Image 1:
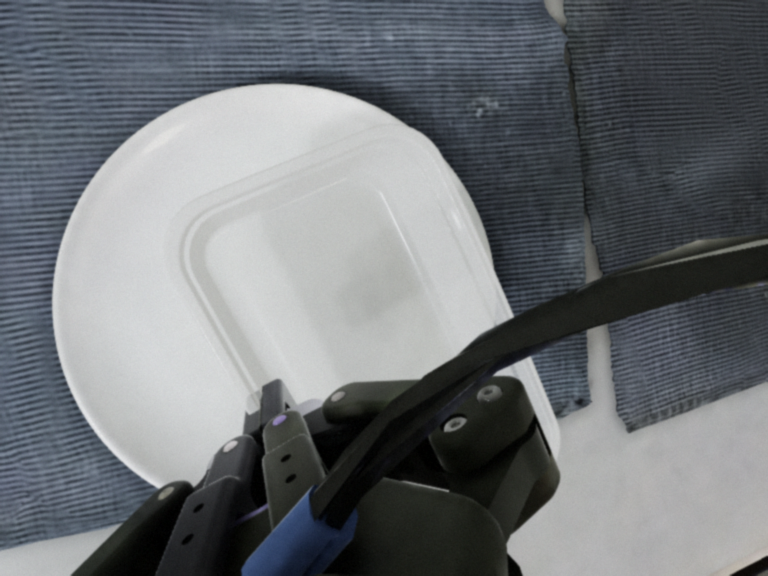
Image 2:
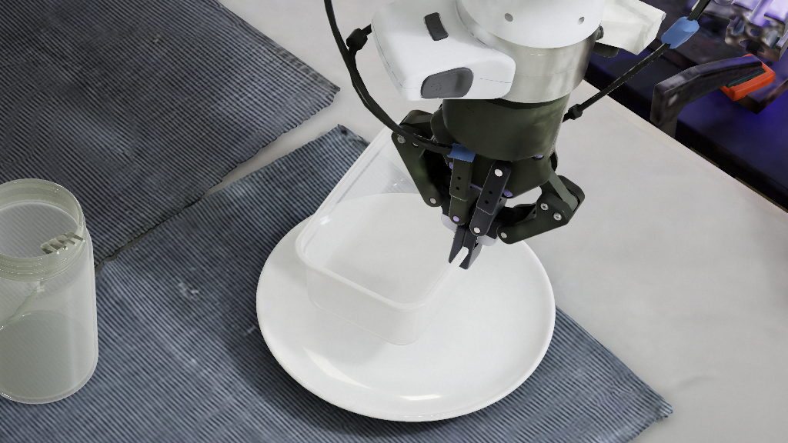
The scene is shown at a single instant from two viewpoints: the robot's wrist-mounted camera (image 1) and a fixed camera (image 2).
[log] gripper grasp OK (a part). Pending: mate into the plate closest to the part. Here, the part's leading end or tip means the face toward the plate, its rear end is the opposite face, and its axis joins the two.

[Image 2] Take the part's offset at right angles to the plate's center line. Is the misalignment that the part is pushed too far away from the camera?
Yes
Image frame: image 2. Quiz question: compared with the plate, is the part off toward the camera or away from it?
Away from it
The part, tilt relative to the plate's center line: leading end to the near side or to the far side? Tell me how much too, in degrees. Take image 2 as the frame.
2° to the near side
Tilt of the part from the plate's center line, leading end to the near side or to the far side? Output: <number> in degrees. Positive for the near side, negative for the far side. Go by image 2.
2
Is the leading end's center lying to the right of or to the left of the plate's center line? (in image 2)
left
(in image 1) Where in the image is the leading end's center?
[355, 336]
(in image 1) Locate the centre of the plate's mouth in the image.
[299, 306]
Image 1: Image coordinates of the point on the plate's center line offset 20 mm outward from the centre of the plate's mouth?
[304, 311]
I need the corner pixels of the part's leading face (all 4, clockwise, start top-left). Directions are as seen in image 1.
[196, 243], [366, 161], [483, 412], [344, 502]
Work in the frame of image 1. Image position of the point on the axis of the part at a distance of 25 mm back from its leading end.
[370, 348]
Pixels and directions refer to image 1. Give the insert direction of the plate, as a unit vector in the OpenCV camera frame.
[-0.28, -0.07, 0.96]
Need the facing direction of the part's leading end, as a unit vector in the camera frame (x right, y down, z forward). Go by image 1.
[-0.30, -0.09, 0.95]
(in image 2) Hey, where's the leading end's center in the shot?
[403, 264]
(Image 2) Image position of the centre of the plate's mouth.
[406, 303]
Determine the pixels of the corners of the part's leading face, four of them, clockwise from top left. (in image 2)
[397, 180], [502, 224], [408, 352], [300, 305]
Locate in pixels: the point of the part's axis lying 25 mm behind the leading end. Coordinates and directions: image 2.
[405, 238]
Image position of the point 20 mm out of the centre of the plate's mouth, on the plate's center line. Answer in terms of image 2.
[407, 283]
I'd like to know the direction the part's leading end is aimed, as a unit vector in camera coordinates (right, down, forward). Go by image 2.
[-0.06, 0.70, 0.71]
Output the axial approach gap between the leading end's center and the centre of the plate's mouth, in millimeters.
7.9
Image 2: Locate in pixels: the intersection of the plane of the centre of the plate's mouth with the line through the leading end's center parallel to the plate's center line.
[402, 272]
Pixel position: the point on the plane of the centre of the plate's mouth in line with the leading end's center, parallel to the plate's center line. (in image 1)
[351, 333]
